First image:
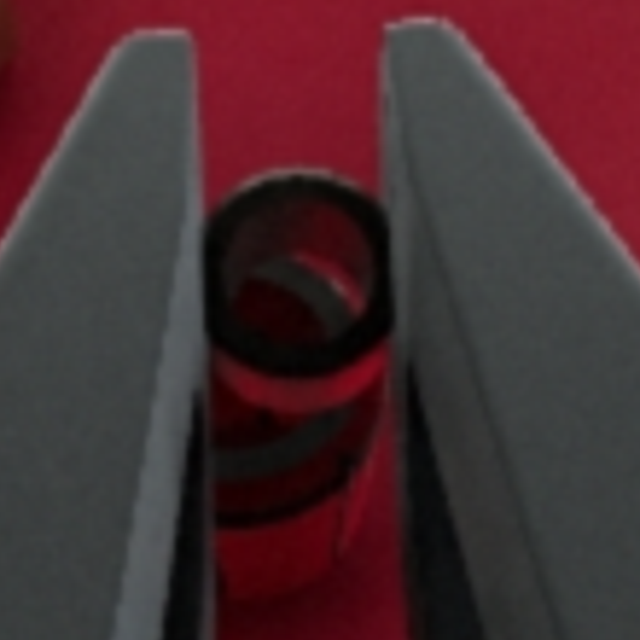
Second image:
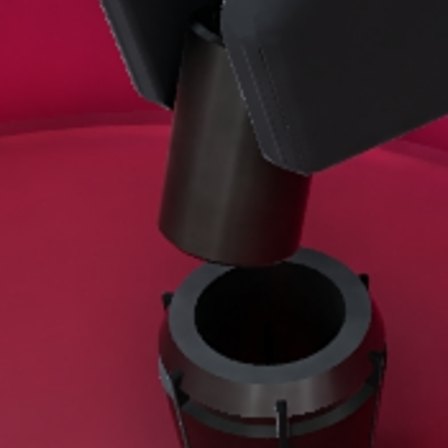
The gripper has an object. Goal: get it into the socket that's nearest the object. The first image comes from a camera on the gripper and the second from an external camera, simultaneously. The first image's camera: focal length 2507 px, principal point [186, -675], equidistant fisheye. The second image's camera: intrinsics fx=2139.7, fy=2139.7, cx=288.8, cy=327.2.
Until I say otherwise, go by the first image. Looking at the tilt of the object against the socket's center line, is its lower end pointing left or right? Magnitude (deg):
0°
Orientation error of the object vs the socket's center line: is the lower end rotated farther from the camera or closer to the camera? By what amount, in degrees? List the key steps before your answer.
Lower end at [297, 318]
10 mm back along its center line: [298, 288]
If it were straight, that would be at [289, 219]
The difference has a component of 63.7 px closer to the camera
At about 18.79 px/mm, that's 63.7 / 18.79 = 3.4 mm
Its tail end leans asin(3.4 / 10) = 20° that way, so its lower end points farther from the camera
=> 20° farther
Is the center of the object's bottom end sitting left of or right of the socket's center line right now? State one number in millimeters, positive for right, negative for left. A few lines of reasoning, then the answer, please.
Lower end at [297, 318], socket at [231, 361]
Gap along the axis ≈ 4.7 mm
Pushed straight in, it lands at [301, 360]
Its miss has a component of 69.5 px right
Scale that way ≈ 19.84 px/mm
Offset = 69.5 / 19.84 = 3.5 mm
=> 3.5
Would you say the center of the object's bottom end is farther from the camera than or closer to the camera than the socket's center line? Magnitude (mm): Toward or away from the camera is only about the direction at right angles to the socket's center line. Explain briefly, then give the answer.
The first image: lower end at [297, 318], socket at [231, 361]
The second image: lower end at [228, 237], socket at [270, 312]
Let g be the gap along the axis, d the offset away from the first image's camera, and s the offset to the right in the first image
s ≈ 3.5 mm
In the first image it looks 1.7 mm out along the axis: 0.45 g + 0.89 d - 0.03 s = 1.7
In the second image it looks 5.1 mm out along the axis: 0.73 g - 0.53 d + 0.44 s = 5.1
Solving: g = 4.6 mm, d = -0.3 mm
=> 0.3 mm closer
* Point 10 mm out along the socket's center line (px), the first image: [218, 268]
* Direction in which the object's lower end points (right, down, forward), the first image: [0.04, 0.51, 0.86]
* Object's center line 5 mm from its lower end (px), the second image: [239, 168]
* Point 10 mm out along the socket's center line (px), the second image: [263, 198]
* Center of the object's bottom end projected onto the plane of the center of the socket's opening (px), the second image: [232, 288]
